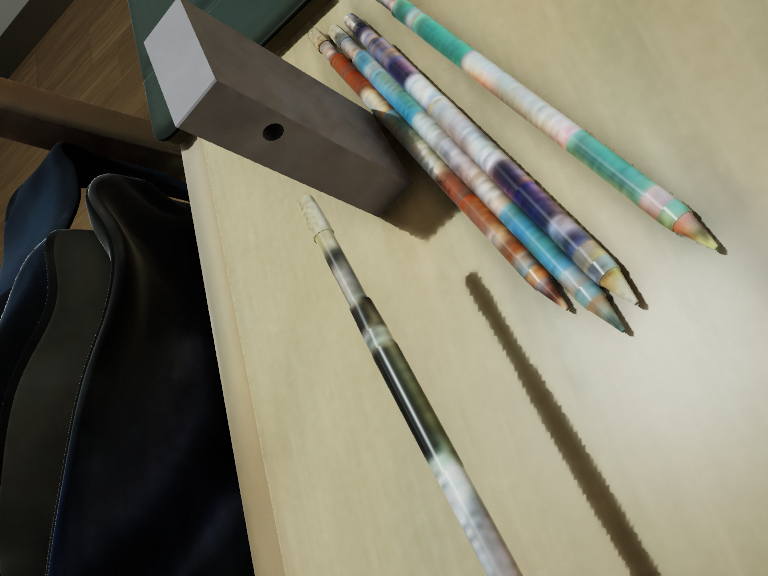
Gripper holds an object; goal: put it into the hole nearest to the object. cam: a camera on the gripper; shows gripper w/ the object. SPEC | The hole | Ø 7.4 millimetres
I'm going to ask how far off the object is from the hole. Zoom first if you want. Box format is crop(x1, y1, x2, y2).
crop(190, 100, 410, 320)
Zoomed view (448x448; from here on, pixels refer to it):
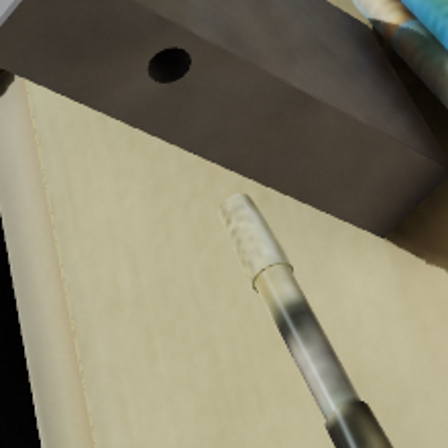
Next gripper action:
Tilt the object's back end 2° left and 3° closer to the camera, pivoting on its leading end. Move the object 2.1 mm closer to the camera. Then push it straight in.
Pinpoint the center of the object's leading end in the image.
(233,204)
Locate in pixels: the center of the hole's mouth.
(169,65)
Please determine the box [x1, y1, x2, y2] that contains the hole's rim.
[147, 47, 191, 83]
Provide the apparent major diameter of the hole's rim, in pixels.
45 px
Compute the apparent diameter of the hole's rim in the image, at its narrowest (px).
33 px
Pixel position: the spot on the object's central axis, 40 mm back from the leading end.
(342,407)
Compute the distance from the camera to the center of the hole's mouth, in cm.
25.6 cm
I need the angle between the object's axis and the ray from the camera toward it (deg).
53°
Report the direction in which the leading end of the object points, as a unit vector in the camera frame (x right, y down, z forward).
[-0.43, -0.77, 0.47]
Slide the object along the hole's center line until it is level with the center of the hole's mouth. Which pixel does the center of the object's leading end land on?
(171,75)
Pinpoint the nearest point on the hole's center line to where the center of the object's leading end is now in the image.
(231,194)
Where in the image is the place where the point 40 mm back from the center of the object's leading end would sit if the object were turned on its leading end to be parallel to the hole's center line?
(329,404)
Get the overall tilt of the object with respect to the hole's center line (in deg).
4°
